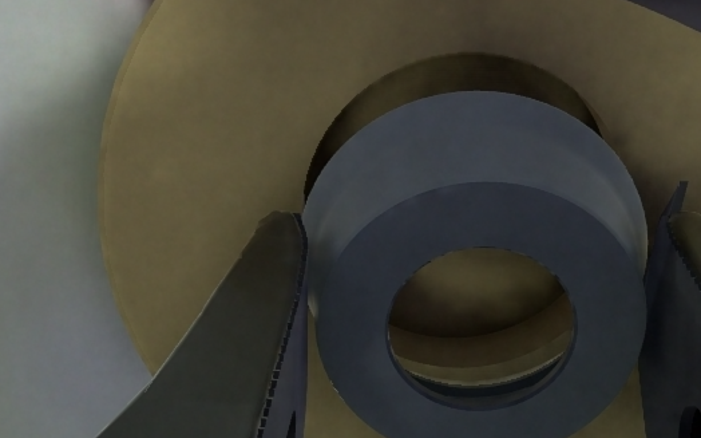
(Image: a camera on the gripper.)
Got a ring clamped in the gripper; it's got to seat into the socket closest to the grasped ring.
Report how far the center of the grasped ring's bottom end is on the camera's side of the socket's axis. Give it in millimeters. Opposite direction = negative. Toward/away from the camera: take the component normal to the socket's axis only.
0

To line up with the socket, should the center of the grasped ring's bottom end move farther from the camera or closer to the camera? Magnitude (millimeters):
0 mm

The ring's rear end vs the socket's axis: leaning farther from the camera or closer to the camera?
Farther

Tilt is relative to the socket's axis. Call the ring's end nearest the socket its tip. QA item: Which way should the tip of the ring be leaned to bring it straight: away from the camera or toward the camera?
The tip should be leaned 8° away from the camera.

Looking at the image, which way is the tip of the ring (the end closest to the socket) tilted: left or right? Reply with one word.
right

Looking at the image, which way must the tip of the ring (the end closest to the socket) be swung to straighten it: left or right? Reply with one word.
left

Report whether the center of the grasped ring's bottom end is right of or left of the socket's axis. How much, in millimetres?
1 mm left

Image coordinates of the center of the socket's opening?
(466, 217)

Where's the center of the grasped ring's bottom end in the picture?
(472, 254)

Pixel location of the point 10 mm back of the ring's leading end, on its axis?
(477, 302)

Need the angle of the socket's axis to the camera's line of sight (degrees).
18

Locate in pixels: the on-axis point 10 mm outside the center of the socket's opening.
(476, 244)

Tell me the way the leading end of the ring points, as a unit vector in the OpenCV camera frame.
[-0.01, -0.46, 0.89]

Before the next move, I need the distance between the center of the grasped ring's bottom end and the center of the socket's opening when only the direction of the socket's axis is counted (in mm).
12

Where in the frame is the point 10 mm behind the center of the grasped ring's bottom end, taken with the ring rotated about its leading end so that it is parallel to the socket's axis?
(483, 287)

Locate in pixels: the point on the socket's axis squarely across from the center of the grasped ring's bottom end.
(477, 249)

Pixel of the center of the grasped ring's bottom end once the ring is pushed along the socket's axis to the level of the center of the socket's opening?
(460, 221)
